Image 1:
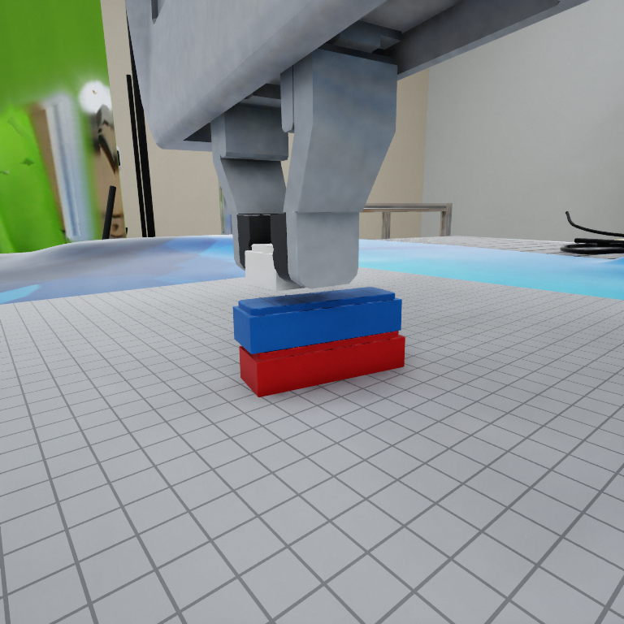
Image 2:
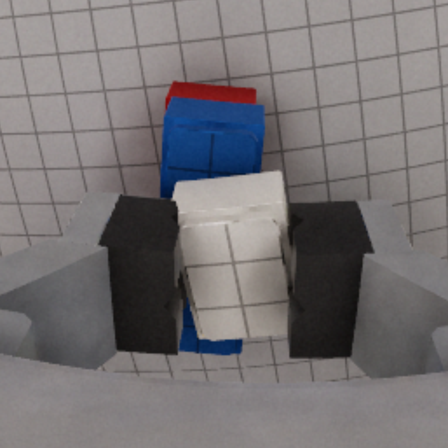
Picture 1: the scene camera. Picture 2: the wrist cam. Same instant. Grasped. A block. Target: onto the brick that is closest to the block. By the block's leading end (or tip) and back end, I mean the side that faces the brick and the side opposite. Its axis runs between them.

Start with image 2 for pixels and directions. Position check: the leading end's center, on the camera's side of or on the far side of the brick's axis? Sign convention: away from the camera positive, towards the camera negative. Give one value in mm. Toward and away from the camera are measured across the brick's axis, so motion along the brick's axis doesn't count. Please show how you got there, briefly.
Image 2: leading end at [239, 241], brick at [203, 256]
Image 1: leading end at [294, 283], brick at [319, 295]
Let g be the gap along the axis, d the offset away from image 2's camera, and s the offset to the right in image 2
s ≈ 5.4 mm
In image 2 it looks -3.2 mm out along the axis: 0.56 g + 0.83 d - 0.04 s = -3.2
In image 1 it looks 3.6 mm out along the axis: 0.98 g + 0.08 d + 0.17 s = 3.6
Solving: g = 3.2 mm, d = -5.8 mm
Answer: -5.8
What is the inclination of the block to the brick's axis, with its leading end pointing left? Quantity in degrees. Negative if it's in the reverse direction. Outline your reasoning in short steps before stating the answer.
Leading end at [239, 241]
10 mm back along its center line: [238, 278]
If it were straight, that would be at [238, 277]
The difference has a component of 0.4 px right
At about 7.17 px/mm, that's 0.4 / 7.17 = 0.1 mm
Its back end leans asin(0.1 / 10) = 1° that way, so its leading end points left
Answer: 1
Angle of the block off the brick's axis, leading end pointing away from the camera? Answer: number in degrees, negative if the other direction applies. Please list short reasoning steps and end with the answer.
Leading end at [239, 241]
10 mm back along its center line: [238, 278]
If it were straight, that would be at [238, 277]
The difference has a component of 1.3 px away from the camera
At about 5.5 px/mm, that's 1.3 / 5.5 = 0.2 mm
Its back end leans asin(0.2 / 10) = 1° that way, so its leading end points towards the camera
Answer: -1
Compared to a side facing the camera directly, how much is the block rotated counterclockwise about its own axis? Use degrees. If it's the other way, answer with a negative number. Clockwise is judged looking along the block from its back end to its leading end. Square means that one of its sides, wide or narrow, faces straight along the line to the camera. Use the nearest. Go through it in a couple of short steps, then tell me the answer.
Across its leading end, its midline runs from [189, 246] to [290, 235]
Square to the camera, that would run from [188, 238] to [291, 243]
So it's rolled about 11° counterclockwise
Answer: 11
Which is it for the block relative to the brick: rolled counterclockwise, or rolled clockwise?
Counterclockwise
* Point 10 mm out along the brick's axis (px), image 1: [319, 261]
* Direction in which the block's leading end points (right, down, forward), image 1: [-0.01, 0.98, 0.21]
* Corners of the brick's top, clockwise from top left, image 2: [167, 126], [259, 135], [236, 358], [158, 350]
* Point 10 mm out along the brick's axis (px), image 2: [198, 291]
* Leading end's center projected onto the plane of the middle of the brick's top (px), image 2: [240, 231]
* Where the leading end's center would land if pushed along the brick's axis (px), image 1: [294, 294]
